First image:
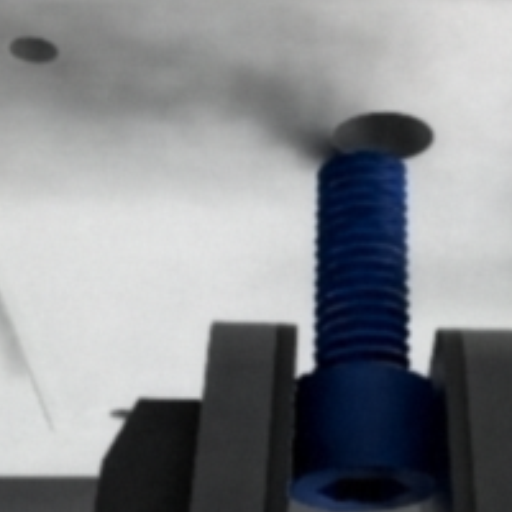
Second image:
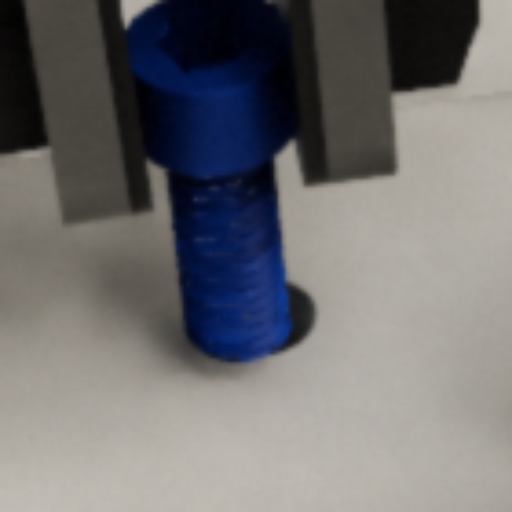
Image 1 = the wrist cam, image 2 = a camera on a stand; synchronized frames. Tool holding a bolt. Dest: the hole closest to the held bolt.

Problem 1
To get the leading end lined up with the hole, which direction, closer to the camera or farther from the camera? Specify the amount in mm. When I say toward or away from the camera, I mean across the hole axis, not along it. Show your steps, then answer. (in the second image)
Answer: The second image: leading end at (238, 329), hole at (256, 316)
The first image: leading end at (361, 170), hole at (382, 138)
Let g be the gap along the axis, d the offset away from the second image's camera, and s the offset to the right in the second image
s ≈ -1.6 mm
In the second image it looks -0.9 mm out along the axis: 0.75 g + 0.67 d = -0.9
In the first image it looks 2.8 mm out along the axis: 0.88 g - 0.48 d + 0.06 s = 2.8
Solving: g = 1.6 mm, d = -3.1 mm
Final answer: 3.1 mm farther
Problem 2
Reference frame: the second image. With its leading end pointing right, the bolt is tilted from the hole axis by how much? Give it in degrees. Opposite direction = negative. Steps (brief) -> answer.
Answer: Leading end at (238, 329)
20 mm back along its center line: (215, 126)
If it were straight, that would be at (216, 128)
The difference has a component of 0.7 px left
At about 13.62 px/mm, that's 0.7 / 13.62 = 0.1 mm
Its back end leans asin(0.1 / 20) = 0° that way
Final answer: 0
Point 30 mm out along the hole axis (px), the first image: (387, 483)
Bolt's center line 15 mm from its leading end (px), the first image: (362, 329)
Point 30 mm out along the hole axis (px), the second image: (226, 9)
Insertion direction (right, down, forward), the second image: [0.11, 0.70, 0.71]
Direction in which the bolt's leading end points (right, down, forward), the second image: [0.11, 0.71, 0.70]
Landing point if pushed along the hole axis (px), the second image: (239, 345)
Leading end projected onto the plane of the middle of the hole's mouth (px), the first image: (361, 154)
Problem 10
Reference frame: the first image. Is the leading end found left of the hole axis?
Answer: Yes
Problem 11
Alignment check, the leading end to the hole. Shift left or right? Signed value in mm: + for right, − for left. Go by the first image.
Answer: 1.9
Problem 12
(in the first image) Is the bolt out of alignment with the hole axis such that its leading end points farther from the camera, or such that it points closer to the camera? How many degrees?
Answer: 1° farther
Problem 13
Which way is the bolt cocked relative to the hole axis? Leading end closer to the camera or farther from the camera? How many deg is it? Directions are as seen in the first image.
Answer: 1° farther
